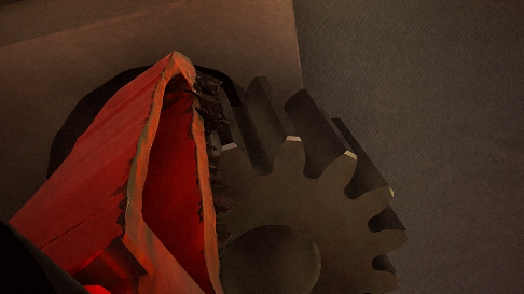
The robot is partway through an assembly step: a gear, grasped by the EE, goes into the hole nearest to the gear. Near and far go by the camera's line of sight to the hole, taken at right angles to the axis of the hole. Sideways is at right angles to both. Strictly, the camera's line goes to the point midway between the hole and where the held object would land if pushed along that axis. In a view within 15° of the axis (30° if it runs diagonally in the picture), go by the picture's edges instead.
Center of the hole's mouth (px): [165, 170]
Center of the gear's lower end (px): [243, 186]
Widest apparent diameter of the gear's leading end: 235 px
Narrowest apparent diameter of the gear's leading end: 203 px
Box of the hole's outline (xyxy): [47, 61, 269, 264]
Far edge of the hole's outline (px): [216, 243]
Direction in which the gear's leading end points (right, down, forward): [-0.18, -0.41, 0.89]
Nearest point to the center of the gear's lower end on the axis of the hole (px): [185, 204]
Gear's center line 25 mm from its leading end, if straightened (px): [303, 266]
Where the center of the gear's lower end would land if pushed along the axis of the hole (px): [219, 154]
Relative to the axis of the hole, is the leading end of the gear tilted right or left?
Right
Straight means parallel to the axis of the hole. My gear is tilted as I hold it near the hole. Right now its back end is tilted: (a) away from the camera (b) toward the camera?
b
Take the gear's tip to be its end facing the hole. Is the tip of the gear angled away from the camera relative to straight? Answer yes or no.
yes
